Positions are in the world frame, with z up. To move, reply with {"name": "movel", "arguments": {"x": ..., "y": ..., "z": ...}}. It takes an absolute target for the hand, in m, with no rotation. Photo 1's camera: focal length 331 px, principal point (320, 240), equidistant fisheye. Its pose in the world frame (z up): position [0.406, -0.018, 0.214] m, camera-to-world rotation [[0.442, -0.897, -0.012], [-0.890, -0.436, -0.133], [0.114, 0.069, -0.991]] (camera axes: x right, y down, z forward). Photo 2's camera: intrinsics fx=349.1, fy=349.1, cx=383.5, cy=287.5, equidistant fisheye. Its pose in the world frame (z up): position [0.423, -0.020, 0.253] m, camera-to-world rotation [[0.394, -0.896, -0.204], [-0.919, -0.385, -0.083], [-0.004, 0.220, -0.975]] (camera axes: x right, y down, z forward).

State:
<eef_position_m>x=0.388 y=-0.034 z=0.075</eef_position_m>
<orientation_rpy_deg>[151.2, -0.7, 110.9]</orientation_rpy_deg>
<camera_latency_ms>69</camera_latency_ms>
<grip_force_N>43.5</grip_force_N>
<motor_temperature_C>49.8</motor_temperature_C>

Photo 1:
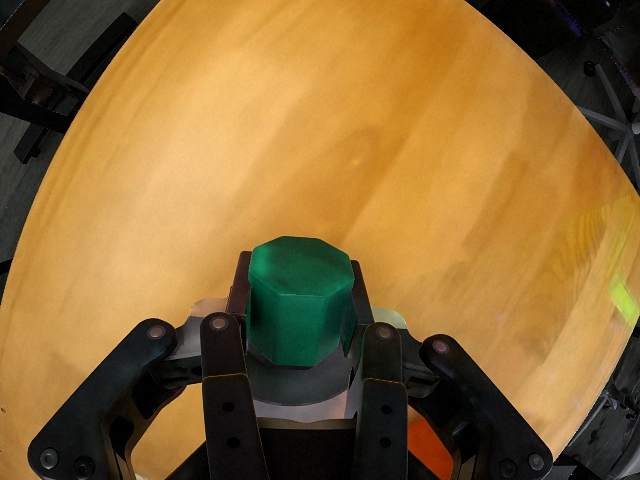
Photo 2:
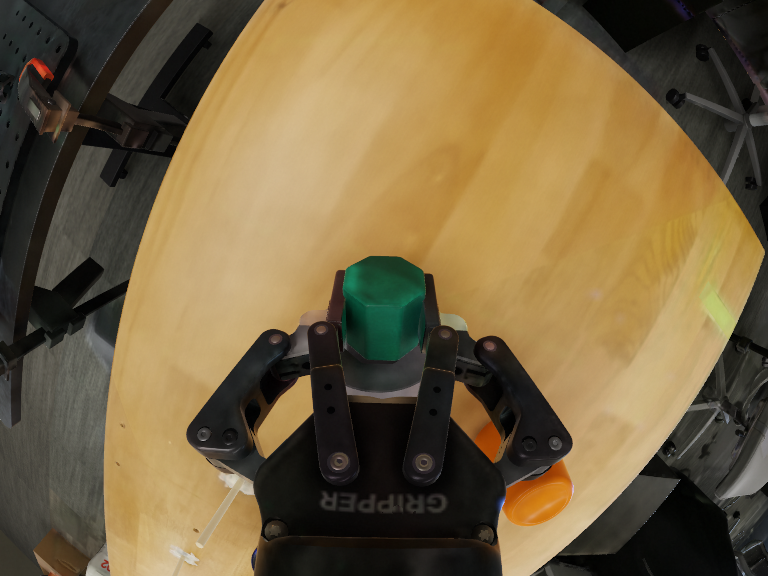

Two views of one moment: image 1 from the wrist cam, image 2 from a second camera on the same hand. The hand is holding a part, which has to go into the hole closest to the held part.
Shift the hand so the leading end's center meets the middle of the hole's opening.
{"name": "movel", "arguments": {"x": 0.385, "y": -0.033, "z": 0.072}}
